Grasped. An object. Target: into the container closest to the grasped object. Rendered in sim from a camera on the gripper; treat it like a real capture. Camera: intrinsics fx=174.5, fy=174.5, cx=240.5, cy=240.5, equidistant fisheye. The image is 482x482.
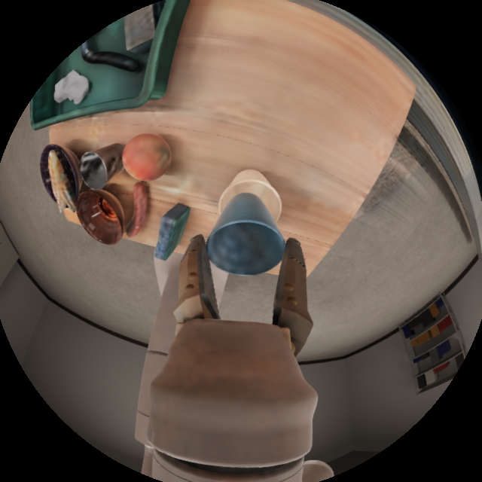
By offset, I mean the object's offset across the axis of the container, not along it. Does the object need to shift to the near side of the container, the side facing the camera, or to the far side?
far
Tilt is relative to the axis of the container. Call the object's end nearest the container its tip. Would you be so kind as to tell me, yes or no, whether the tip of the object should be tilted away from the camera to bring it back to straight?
Yes
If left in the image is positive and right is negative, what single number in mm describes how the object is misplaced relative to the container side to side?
+5.5 mm
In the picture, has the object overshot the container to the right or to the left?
It has overshot to the left.
